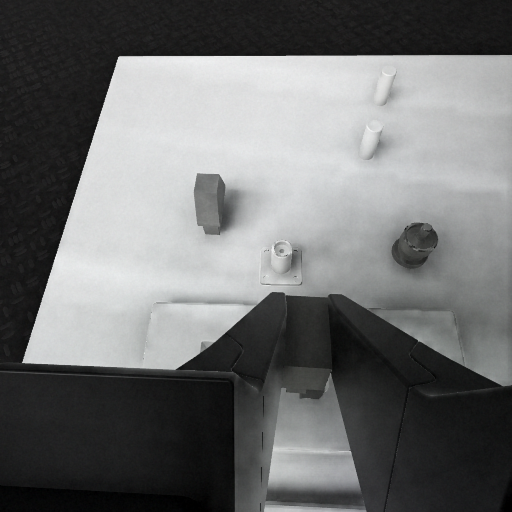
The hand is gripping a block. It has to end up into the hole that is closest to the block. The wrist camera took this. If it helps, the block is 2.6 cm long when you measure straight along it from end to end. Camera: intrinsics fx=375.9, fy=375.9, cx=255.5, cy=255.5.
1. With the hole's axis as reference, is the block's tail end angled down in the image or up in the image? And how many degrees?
11° up
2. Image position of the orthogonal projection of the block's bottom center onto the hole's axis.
(318,362)
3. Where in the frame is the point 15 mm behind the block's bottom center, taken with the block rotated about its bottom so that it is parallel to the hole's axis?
(303,357)
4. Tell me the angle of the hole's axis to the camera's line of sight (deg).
12
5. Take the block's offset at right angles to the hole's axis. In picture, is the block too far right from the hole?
No
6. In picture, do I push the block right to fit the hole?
Yes
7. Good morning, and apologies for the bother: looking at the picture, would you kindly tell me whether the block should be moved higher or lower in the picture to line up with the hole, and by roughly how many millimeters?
Higher, by 1.4 mm
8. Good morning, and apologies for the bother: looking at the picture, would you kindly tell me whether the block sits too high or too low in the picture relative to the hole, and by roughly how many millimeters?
Too low, by 1.4 mm
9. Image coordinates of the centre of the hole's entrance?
(313,371)
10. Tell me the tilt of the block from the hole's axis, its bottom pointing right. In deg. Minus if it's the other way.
-1
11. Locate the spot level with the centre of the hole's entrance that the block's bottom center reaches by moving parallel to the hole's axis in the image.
(296,375)
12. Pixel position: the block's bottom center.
(299,367)
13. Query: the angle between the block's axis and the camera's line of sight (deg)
22
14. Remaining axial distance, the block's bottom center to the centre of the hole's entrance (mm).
Hard to tell when looking along the axis: about 3 to 18 mm. A side view would help.
